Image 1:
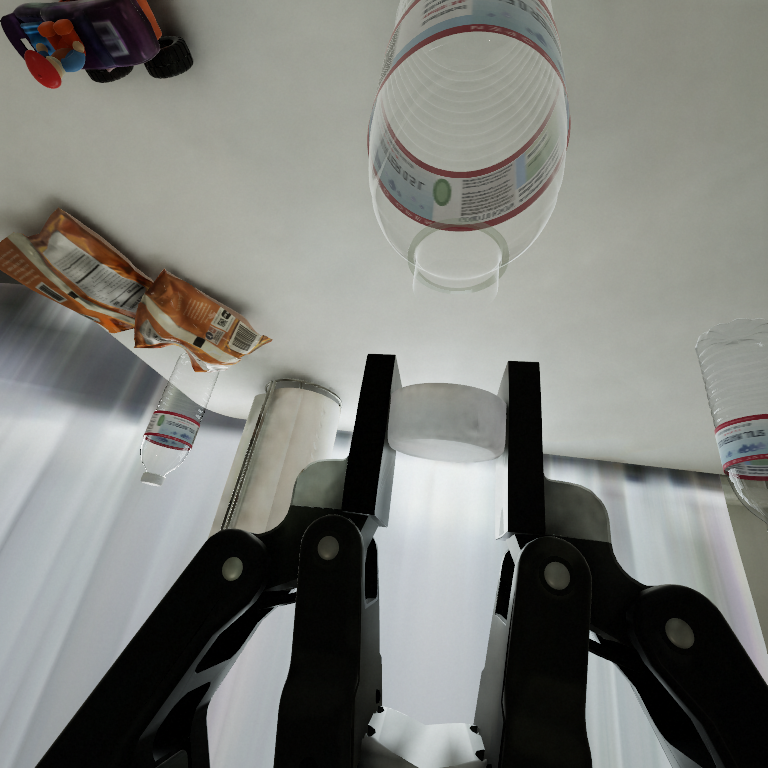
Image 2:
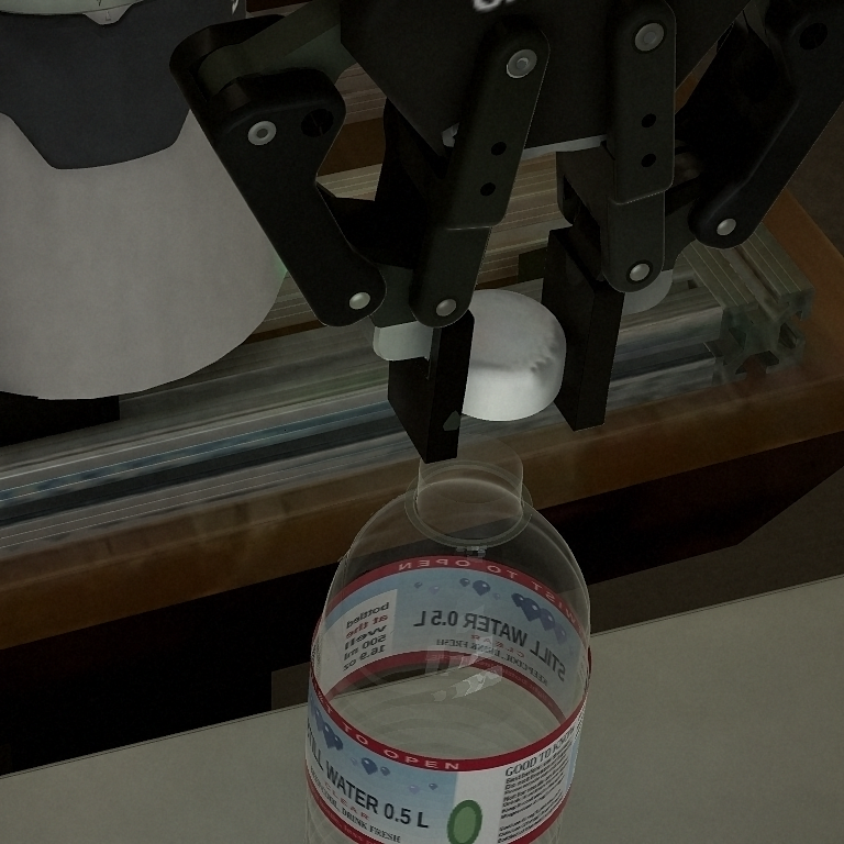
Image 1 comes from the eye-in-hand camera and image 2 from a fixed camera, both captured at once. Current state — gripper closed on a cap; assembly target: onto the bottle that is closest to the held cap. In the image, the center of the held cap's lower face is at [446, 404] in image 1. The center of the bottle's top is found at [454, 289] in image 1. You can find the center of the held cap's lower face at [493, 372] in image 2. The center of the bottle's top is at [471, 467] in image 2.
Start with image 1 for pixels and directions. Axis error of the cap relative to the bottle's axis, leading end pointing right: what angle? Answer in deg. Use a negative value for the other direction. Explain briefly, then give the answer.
Leading end at [446, 404]
10 mm back along its center line: [443, 444]
If it were straight, that would be at [443, 443]
The difference has a component of 0.5 px right
At about 4.35 px/mm, that's 0.5 / 4.35 = 0.1 mm
Its rear end leans asin(0.1 / 10) = 1° that way, so its leading end points left
Answer: -1
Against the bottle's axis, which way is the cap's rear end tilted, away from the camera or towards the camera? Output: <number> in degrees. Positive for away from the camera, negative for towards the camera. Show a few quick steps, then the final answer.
Leading end at [446, 404]
10 mm back along its center line: [443, 444]
If it were straight, that would be at [443, 443]
The difference has a component of 1.3 px away from the camera
At about 1.41 px/mm, that's 1.3 / 1.41 = 0.9 mm
Its rear end leans asin(0.9 / 10) = 5° that way, so its leading end points towards the camera
Answer: 5
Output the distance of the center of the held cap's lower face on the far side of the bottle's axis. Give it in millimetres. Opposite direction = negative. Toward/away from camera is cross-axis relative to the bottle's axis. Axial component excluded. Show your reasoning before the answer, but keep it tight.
Image 1: leading end at [446, 404], bottle at [454, 289]
Image 2: leading end at [493, 372], bottle at [471, 467]
Let g be the gap along the axis, d the offset away from image 1's camera, and s the offset to the right in image 1
s ≈ 0.6 mm
In image 1 it looks 27.1 mm out along the axis: 0.76 g + 0.65 d = 27.1
In image 2 it looks 19.8 mm out along the axis: 0.74 g - 0.61 d + 0.28 s = 19.8
Solving: g = 31.0 mm, d = 5.4 mm
Answer: 5.4
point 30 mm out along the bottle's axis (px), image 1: [445, 390]
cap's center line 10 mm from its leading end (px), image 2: [498, 337]
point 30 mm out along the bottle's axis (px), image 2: [479, 360]
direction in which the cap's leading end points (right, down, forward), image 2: [-0.09, 0.69, 0.72]
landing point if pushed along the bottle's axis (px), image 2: [483, 484]
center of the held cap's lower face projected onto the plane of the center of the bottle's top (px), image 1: [455, 303]
